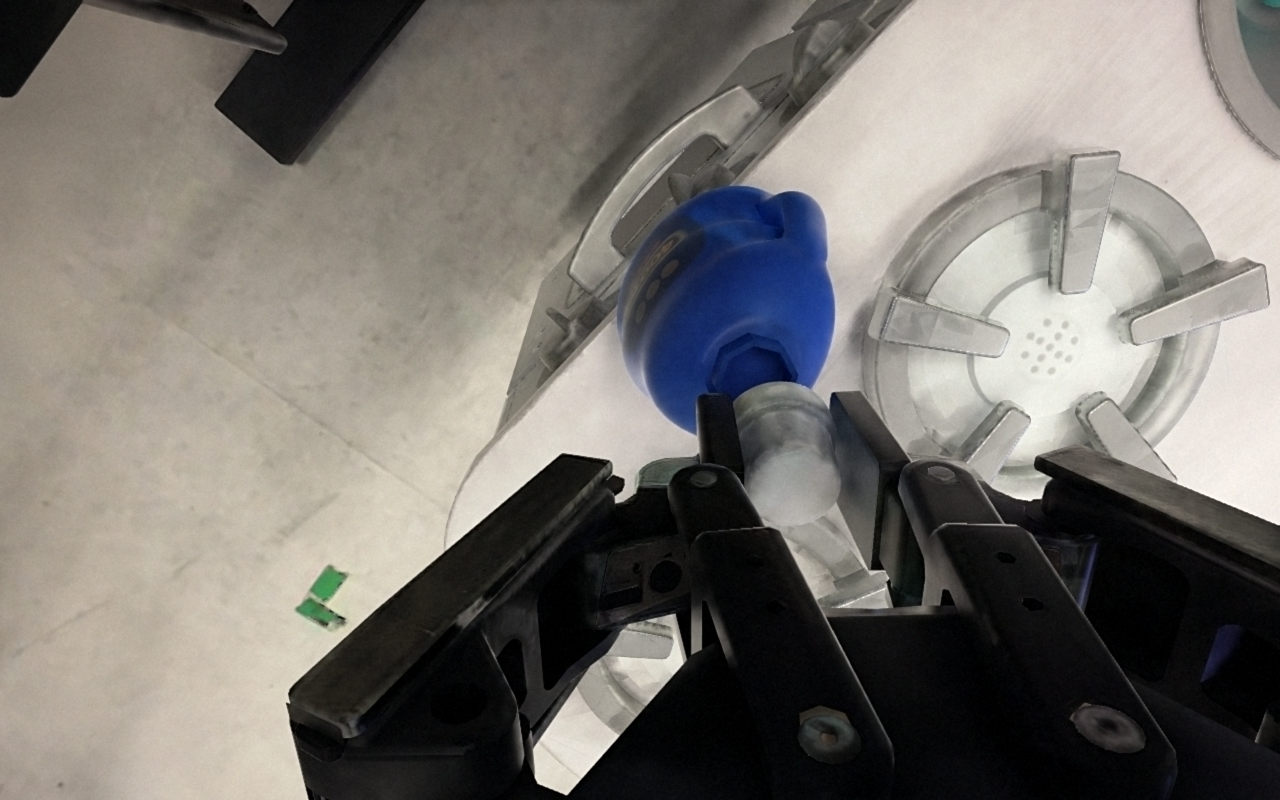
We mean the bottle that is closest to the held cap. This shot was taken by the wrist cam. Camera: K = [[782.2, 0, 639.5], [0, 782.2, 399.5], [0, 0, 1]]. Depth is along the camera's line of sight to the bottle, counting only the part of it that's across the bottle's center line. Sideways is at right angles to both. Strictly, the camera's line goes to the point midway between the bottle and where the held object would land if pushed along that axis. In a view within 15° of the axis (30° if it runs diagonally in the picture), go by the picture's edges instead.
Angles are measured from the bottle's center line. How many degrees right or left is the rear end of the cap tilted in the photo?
7° left.
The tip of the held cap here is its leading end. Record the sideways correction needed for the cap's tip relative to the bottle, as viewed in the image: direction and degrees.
Left, 7°
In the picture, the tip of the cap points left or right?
right
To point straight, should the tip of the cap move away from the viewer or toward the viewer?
away
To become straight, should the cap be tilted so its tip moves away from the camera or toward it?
It should be tilted so its tip moves away from the camera.
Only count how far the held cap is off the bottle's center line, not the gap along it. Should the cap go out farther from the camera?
No
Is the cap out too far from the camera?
Yes
